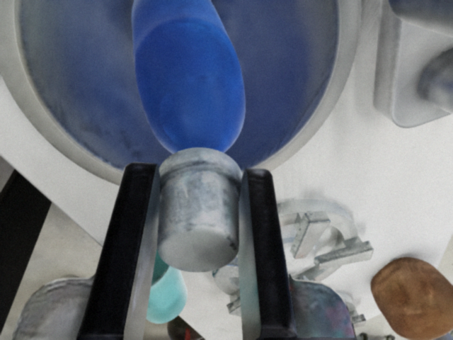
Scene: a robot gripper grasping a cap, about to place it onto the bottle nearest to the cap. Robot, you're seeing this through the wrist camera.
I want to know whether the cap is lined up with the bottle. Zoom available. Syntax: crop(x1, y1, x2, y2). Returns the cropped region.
crop(30, 80, 280, 330)
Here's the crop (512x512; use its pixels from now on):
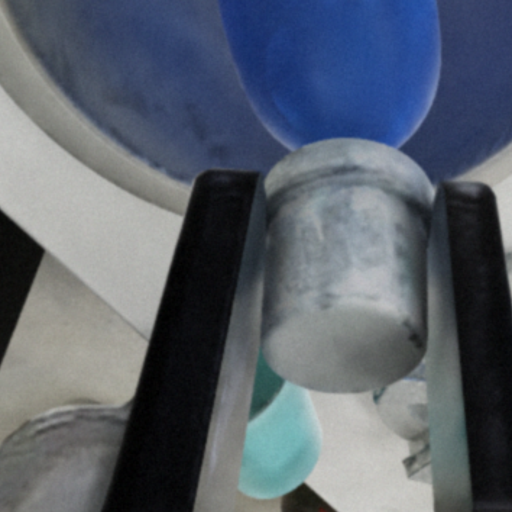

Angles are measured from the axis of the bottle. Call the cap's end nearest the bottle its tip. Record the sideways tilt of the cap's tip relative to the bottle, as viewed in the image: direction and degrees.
Right, 8°

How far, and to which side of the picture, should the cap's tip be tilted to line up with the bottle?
8° to the left

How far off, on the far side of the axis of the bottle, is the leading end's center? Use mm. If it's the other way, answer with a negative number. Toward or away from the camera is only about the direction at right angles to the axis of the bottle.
2.8

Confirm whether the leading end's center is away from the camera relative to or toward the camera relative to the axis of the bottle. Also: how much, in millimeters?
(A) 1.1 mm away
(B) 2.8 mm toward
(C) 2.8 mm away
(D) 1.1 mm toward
C

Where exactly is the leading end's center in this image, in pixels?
[348, 207]

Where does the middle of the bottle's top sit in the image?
[351, 109]

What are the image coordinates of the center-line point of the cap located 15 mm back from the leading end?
[346, 288]

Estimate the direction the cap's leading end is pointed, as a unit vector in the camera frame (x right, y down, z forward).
[-0.05, -0.65, 0.76]

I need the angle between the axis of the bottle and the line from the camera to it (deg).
33

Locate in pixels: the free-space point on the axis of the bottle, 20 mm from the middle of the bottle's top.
[368, 184]

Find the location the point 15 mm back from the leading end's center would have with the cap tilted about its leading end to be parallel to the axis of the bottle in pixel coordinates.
[362, 285]

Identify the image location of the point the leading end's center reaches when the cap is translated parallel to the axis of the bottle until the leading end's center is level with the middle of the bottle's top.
[334, 127]
